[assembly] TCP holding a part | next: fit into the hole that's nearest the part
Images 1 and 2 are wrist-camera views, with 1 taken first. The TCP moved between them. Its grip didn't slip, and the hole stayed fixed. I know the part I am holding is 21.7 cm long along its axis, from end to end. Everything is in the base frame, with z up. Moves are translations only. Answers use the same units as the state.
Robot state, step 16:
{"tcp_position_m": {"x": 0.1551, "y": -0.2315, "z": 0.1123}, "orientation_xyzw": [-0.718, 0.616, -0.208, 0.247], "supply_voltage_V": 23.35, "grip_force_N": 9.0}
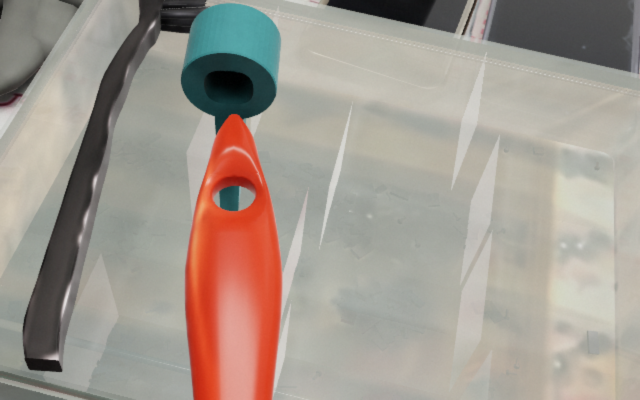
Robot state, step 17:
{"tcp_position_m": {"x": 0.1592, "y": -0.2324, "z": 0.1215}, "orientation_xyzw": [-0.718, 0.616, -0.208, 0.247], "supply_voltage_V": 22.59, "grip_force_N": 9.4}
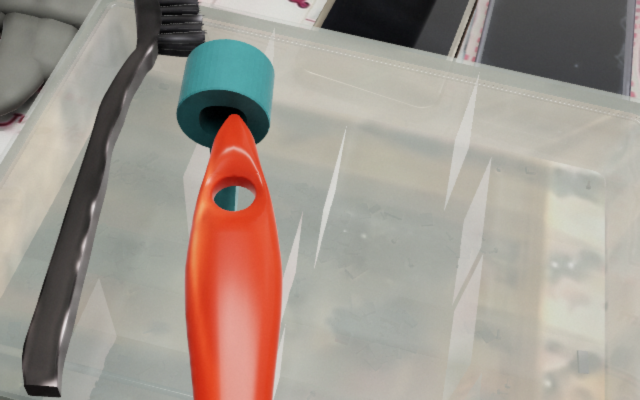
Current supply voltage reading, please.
22.59 V

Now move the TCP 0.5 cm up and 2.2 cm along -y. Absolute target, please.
{"x": 0.1592, "y": -0.2544, "z": 0.1265}

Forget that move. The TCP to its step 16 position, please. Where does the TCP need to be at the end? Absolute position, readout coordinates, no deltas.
{"x": 0.1551, "y": -0.2315, "z": 0.1123}
